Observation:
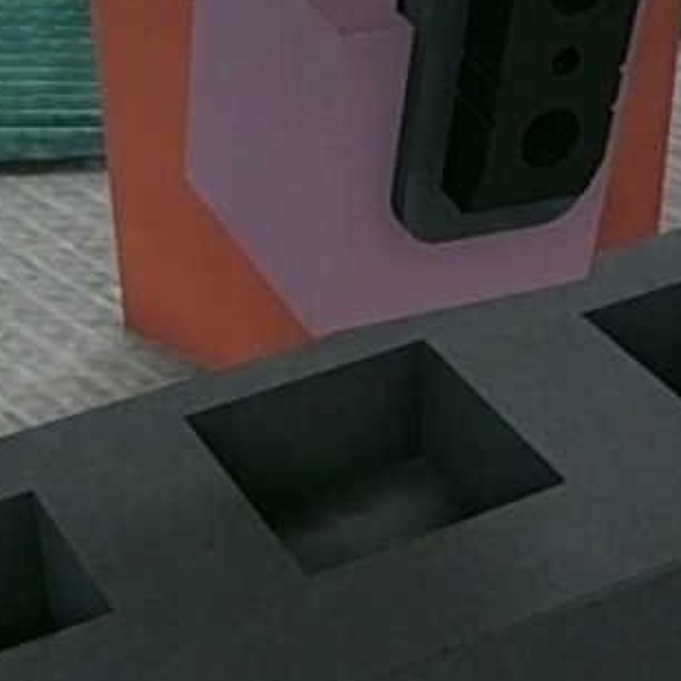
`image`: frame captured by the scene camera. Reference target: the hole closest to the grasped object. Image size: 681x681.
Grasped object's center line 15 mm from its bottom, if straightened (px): x=383, y=107
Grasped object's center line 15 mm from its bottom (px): x=398, y=109
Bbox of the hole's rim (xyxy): [178, 338, 572, 576]
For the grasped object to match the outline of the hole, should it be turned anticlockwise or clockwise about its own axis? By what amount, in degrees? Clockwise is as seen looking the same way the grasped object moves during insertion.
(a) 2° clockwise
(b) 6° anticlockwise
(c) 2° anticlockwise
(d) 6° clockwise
c
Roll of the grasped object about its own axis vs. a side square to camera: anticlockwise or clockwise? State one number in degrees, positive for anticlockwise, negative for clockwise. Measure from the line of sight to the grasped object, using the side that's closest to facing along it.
31
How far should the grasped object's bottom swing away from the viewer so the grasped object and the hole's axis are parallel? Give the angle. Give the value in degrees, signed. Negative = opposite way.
-1
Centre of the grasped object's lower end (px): x=383, y=227
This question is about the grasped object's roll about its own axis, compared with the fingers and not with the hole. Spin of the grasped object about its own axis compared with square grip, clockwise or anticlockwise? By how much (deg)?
1° anticlockwise
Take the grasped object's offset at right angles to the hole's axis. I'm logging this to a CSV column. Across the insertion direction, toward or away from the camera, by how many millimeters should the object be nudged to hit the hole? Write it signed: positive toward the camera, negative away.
-4.1
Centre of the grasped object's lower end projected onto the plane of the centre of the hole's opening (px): x=382, y=466
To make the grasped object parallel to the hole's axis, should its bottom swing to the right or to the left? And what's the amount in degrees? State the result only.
6° right
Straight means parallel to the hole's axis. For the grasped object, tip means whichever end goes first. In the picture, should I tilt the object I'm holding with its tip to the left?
No
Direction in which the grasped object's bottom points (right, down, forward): [-0.10, 0.76, 0.64]
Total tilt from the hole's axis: 6°
